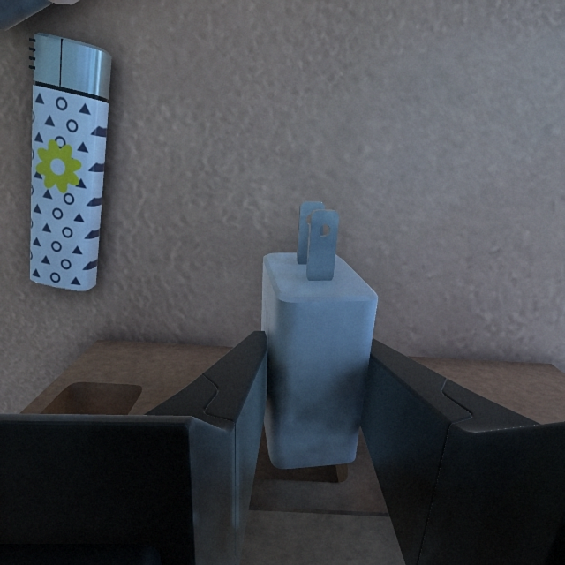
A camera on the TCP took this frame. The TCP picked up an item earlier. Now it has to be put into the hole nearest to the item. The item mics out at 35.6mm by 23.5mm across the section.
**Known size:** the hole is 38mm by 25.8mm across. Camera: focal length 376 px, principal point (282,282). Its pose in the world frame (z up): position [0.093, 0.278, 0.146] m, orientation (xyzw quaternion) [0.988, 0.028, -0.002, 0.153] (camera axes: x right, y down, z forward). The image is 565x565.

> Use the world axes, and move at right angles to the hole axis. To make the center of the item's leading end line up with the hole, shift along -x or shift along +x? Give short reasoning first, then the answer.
Move right ≈ -1.1 mm, along [1.00, 0.00, 0.09]
Move farther from the camera ≈ -1.5 mm, along [0.09, 0.00, -1.00]
x: -1.1 × 1.0 + -1.5 × 0.09 = -1.2 mm
So: -x
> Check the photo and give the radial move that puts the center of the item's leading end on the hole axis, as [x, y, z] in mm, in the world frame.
[-1.3, 0.0, 1.4]
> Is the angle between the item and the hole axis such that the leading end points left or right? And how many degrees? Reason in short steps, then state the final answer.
Leading end at (302,420)
50 mm back along its center line: (314,262)
If it were straight, that would be at (316,260)
The difference has a component of 1.8 px left
At about 3.88 px/mm, that's 1.8 / 3.88 = 0.5 mm
Its rear end leans asin(0.5 / 50) = 1° that way, so its leading end points right
So: right, 1 deg
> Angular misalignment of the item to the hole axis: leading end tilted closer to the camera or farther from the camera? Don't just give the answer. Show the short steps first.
If it were straight, the item would be seen about 52° from end-on
It's seen about 49° from end-on
Its rear end leans 52 - 49 = 3° closer to the camera, so its leading end points farther from the camera
So: farther
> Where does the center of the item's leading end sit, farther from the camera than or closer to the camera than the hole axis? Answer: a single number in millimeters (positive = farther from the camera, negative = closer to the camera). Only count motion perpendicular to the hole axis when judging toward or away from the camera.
+1.5
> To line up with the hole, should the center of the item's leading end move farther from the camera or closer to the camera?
closer
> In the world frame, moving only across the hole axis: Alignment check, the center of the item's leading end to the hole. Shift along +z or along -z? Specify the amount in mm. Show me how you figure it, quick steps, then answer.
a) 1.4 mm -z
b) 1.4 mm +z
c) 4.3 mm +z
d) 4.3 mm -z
Move right ≈ -1.1 mm, along [1.00, 0.00, 0.09]
Move farther from the camera ≈ -1.5 mm, along [0.09, 0.00, -1.00]
z: -1.1 × 0.09 + -1.5 × -1.0 = 1.4 mm
So: b
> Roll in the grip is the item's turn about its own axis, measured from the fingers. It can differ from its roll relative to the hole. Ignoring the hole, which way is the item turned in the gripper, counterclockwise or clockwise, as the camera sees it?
It's turned counterclockwise in the gripper.
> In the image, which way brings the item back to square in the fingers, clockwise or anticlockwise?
clockwise
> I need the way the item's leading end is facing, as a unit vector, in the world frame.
[0.01, -1.00, -0.05]
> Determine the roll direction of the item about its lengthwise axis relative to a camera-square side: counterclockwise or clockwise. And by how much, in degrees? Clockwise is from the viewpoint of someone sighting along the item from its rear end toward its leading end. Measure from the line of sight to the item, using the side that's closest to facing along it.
counterclockwise, 14 deg
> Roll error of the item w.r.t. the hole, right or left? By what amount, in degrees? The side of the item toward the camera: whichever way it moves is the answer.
right, 9 deg
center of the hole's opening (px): (297,430)
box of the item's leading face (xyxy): [258, 383, 359, 473]
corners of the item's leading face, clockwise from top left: (258,387), (325,383), (359,464), (271,473)
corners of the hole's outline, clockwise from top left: (259,391), (333,395), (351,483), (249,478)
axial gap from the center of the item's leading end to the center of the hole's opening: 2.2 mm
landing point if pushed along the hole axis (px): (301,427)
